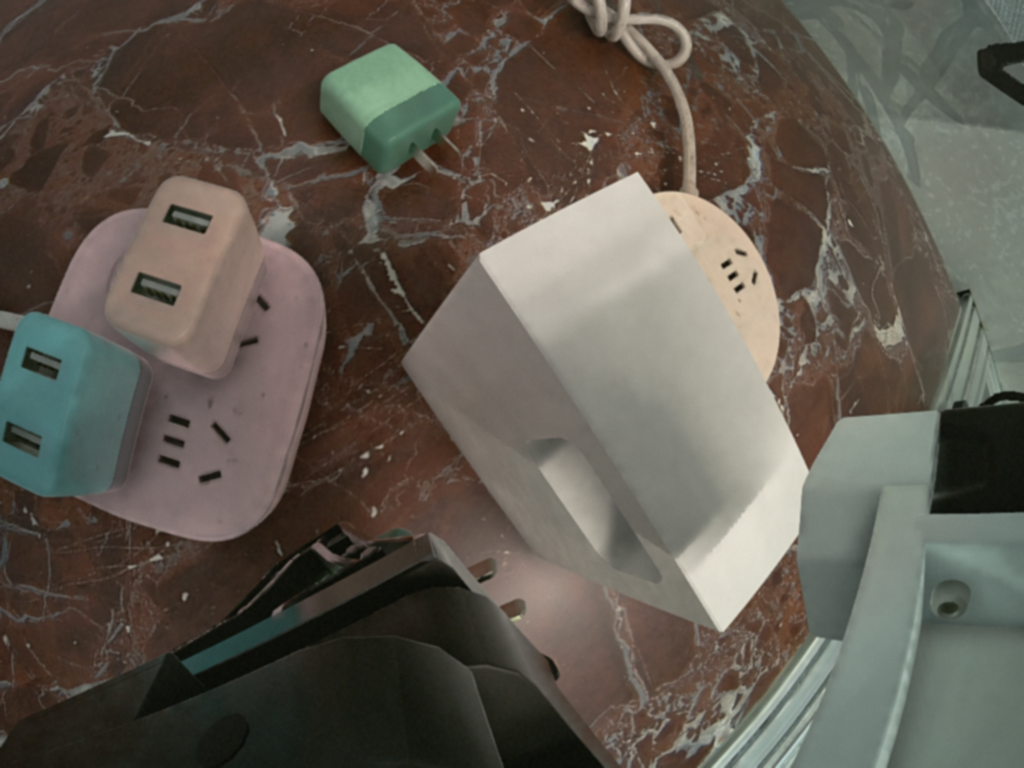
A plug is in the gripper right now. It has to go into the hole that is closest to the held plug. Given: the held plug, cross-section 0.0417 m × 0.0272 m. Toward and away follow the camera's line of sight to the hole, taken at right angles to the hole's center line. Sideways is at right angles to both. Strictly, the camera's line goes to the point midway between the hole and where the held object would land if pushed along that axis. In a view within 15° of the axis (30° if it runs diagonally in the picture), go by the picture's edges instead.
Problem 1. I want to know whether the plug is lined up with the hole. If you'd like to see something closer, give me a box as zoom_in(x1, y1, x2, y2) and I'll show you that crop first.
zoom_in(360, 350, 700, 690)
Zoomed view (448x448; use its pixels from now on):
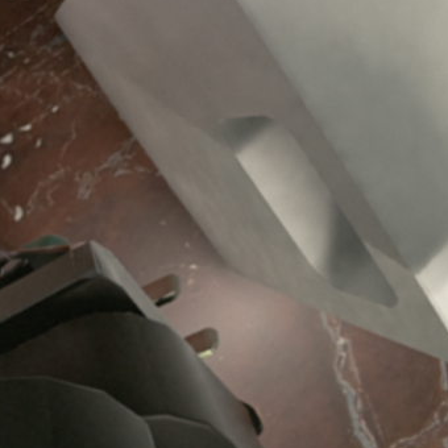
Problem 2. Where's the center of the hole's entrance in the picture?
[306, 214]
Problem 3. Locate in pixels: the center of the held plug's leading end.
[199, 311]
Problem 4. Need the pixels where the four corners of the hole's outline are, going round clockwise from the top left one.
[210, 120], [278, 113], [409, 314], [325, 285]
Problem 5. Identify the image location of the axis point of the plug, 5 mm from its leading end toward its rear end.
[172, 323]
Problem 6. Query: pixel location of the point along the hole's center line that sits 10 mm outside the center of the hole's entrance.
[265, 250]
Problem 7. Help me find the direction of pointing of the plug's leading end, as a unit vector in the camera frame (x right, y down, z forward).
[0.88, -0.48, -0.07]
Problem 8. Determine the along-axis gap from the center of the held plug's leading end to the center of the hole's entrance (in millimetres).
25.8 mm
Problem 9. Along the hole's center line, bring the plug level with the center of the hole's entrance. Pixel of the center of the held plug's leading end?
[312, 213]
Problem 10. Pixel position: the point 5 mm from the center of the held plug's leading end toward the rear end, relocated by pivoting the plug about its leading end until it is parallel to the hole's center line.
[175, 330]
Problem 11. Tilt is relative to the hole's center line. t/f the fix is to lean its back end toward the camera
true
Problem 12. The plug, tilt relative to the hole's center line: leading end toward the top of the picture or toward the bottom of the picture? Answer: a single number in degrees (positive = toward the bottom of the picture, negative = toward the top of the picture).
15
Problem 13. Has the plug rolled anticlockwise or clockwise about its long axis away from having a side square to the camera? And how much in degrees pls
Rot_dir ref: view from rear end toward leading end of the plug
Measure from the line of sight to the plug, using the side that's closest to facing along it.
clockwise, 33°
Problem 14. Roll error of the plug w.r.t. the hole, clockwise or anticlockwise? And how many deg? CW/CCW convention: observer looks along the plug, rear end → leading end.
clockwise, 8°
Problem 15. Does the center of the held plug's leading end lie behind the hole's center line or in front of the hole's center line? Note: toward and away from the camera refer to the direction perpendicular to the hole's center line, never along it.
in front
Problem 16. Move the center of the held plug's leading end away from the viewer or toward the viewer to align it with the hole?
away
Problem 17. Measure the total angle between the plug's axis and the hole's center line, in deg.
26°
